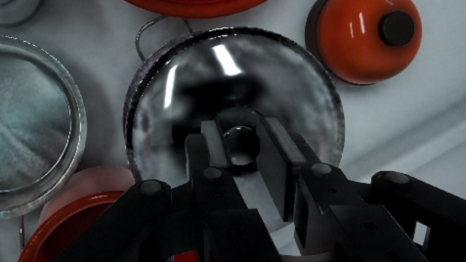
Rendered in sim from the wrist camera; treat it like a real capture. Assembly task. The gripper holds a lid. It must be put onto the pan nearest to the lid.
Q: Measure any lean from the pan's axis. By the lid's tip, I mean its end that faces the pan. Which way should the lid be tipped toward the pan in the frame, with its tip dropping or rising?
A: dropping

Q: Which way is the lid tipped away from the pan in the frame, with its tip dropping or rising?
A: rising

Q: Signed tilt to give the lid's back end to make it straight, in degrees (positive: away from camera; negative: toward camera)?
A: +6.3°

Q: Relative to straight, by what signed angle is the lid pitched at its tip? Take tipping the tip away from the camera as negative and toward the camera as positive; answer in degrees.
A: -6.3°

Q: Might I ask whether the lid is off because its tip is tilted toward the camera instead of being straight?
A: No

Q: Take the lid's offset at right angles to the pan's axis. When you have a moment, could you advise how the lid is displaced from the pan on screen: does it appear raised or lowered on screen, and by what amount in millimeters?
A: Lowered, 4 mm

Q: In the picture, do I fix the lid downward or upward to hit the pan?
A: Fix it upward in the picture.

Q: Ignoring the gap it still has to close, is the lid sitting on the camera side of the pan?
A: Yes

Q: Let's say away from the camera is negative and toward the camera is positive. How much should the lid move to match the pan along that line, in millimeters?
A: -9 mm

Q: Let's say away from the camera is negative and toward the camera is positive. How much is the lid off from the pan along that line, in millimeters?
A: +9 mm
